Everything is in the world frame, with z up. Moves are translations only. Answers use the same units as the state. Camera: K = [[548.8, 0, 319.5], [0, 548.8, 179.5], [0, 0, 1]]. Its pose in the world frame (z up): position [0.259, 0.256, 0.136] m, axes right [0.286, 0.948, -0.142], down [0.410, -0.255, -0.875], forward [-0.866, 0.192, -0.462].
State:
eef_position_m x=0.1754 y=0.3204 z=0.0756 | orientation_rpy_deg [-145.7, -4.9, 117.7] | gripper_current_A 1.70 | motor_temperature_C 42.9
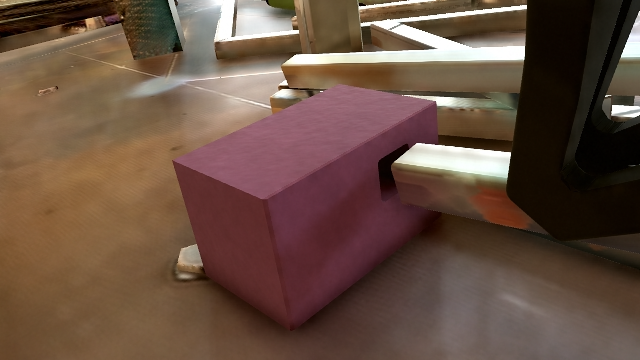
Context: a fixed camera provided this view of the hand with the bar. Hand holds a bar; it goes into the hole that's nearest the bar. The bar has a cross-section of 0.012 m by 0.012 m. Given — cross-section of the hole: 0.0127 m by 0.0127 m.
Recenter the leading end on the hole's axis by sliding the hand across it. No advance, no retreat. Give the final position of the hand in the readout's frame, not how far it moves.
x=0.1747 y=0.3217 z=0.0734

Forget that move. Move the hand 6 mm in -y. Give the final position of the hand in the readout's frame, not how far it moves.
x=0.1754 y=0.3144 z=0.0756
